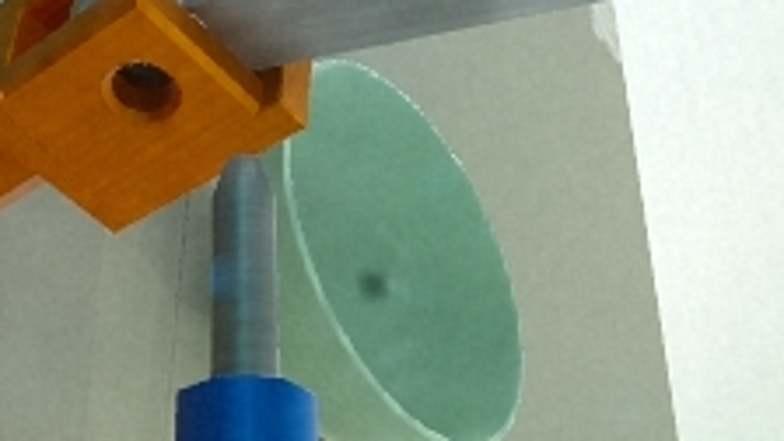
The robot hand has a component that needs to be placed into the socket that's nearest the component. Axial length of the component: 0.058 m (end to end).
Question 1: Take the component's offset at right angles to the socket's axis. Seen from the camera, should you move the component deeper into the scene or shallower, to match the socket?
Deeper

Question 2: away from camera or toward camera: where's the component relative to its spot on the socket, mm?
toward camera, 3.2 mm

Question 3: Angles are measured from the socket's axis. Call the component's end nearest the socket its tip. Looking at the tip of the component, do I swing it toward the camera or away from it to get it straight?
Away

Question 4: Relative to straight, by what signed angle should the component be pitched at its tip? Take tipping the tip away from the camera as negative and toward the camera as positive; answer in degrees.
-10°

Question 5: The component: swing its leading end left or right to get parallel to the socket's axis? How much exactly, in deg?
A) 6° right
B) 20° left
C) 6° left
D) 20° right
A

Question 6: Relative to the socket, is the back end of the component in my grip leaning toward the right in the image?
Yes
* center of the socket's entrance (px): (141, 92)
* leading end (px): (243, 163)
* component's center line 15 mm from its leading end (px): (244, 304)
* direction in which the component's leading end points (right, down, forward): [0.02, -0.92, 0.39]
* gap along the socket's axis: 10.6 mm
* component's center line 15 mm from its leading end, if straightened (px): (229, 288)
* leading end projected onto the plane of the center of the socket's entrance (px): (252, 84)
